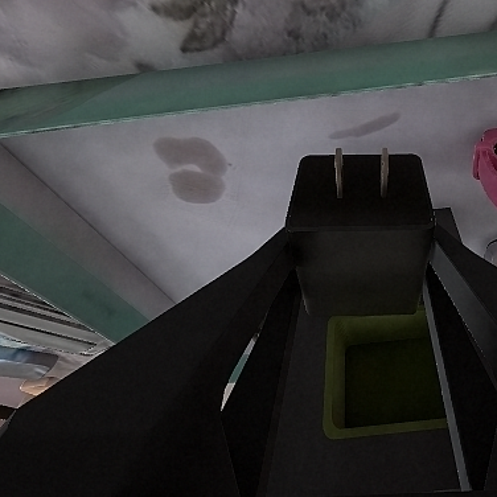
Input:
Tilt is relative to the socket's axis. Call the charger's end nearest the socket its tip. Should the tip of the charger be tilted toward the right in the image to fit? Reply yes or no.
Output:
yes

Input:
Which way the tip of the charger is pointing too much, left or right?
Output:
It points too much to the left.

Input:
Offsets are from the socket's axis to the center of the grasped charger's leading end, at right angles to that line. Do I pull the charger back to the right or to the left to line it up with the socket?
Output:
right

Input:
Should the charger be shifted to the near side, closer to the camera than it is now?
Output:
Yes

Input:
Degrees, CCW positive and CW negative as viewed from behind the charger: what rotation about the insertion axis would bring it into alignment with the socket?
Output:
2°
